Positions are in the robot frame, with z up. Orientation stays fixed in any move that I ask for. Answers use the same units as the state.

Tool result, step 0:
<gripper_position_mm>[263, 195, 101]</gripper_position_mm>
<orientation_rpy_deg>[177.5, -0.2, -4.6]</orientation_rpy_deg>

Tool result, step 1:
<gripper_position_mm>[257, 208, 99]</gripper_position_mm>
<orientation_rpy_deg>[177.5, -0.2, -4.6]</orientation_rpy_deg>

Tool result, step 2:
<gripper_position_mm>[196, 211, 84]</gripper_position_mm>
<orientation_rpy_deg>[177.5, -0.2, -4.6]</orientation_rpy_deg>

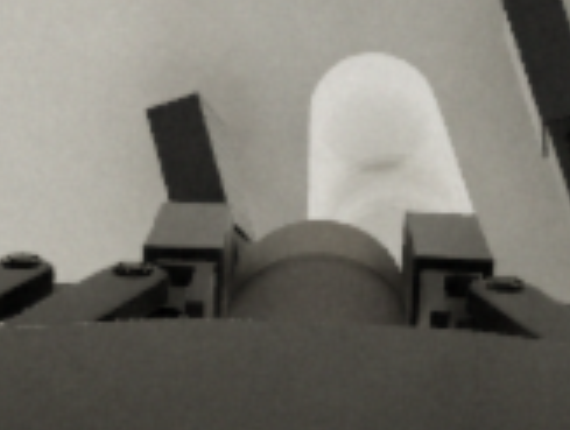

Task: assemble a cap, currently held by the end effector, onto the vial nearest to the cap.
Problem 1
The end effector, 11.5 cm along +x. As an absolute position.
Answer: [311, 211, 84]

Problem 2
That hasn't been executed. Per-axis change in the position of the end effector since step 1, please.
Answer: [-61, 3, -15]
